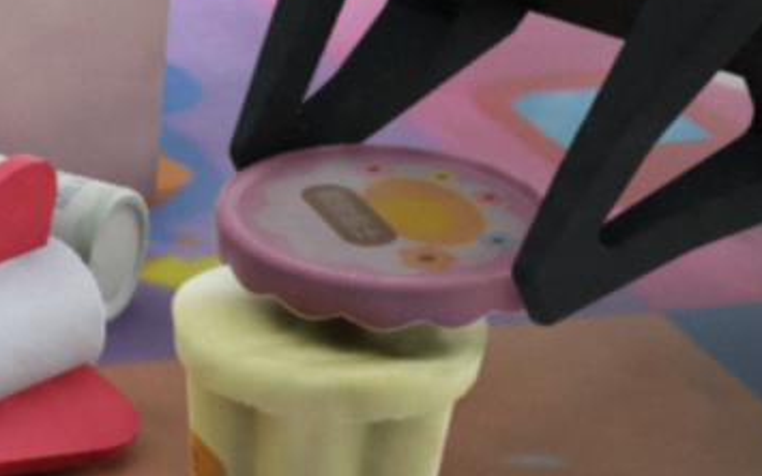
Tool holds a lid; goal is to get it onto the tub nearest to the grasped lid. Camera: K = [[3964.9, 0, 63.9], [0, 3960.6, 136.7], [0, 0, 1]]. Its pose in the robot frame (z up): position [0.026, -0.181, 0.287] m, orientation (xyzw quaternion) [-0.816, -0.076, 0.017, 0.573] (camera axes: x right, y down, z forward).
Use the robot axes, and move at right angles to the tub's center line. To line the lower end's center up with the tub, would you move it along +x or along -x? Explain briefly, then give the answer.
Move right ≈ -8.4 mm, along [1.00, 0.04, 0.00]
Move farther from the camera ≈ -12.2 mm, along [-0.04, 1.00, 0.00]
x: -8.4 × 1.0 + -12.2 × -0.04 = -7.9 mm
Final answer: -x
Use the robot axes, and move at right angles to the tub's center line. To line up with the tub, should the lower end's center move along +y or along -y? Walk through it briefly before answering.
Move right ≈ -8.4 mm, along [1.00, 0.04, 0.00]
Move farther from the camera ≈ -12.2 mm, along [-0.04, 1.00, 0.00]
y: -8.4 × 0.04 + -12.2 × 1.0 = -12.5 mm
Final answer: -y
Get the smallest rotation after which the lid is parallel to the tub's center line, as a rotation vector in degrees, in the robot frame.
[-3, 1, 0]
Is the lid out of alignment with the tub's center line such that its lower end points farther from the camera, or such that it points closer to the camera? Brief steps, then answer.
If it were straight, the lid would be seen about 69° from end-on
It's seen about 65° from end-on
Its back end leans 69 - 65 = 4° closer to the camera, so its lower end points farther from the camera
Final answer: farther
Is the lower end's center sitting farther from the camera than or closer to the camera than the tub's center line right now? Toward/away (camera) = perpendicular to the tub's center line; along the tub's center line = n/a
farther
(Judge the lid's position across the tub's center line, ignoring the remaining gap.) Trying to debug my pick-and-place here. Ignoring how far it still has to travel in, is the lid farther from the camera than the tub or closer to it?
Farther
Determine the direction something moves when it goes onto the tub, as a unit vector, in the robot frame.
[0.00, 0.00, -1.00]
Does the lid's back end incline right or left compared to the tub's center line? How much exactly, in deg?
left, 1°
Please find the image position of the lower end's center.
[386, 257]
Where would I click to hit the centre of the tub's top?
[330, 316]
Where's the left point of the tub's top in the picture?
[171, 301]
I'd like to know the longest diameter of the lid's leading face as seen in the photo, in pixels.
343 px
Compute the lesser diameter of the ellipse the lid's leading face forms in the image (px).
144 px
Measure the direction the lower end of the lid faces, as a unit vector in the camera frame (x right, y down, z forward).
[-0.03, 0.92, 0.40]
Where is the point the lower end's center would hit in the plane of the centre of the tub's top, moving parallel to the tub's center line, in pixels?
[383, 293]
